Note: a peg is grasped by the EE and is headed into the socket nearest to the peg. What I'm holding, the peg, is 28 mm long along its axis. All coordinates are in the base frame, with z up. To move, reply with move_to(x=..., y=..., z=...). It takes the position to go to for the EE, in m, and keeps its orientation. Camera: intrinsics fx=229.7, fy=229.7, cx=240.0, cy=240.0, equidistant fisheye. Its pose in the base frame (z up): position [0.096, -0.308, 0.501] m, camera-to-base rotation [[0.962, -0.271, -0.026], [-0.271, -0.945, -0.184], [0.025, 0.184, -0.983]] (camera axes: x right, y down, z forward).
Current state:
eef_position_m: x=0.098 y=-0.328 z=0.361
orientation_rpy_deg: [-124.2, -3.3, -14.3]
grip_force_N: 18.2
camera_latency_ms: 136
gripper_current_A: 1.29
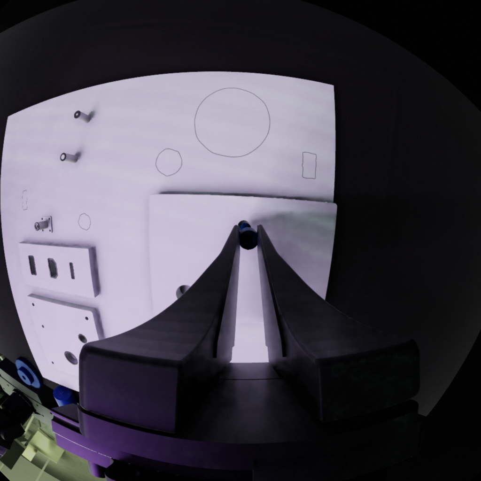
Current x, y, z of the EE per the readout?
x=0.098 y=-0.328 z=0.361
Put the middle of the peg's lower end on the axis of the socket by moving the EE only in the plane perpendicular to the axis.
move_to(x=0.097, y=-0.328, z=0.361)
